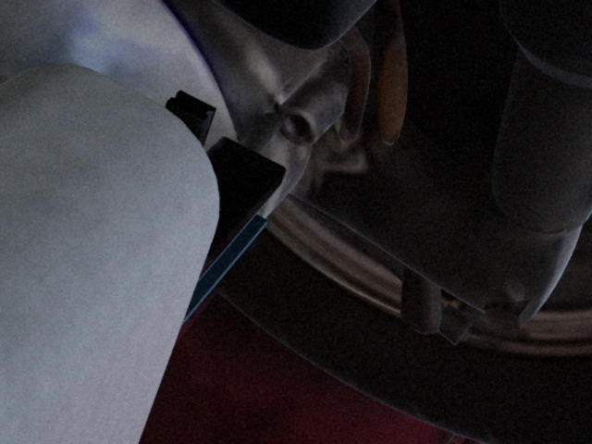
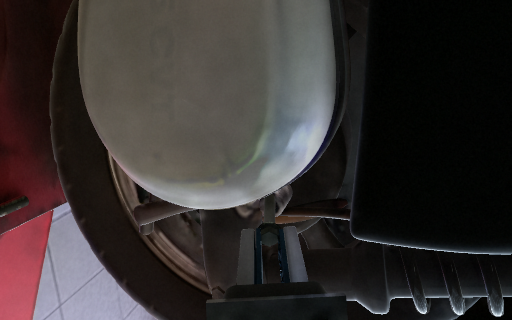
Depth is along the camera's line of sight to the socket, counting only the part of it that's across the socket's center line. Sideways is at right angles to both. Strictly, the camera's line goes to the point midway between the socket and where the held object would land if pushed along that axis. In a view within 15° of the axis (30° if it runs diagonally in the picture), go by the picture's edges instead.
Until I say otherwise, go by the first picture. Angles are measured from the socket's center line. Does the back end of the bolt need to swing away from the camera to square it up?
Yes

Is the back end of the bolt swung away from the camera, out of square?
No

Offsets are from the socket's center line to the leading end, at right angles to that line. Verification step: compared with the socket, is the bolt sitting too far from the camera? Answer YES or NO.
YES

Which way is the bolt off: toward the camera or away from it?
Away from the camera, 1.8 mm.

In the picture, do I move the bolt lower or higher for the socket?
Move it lower in the picture.
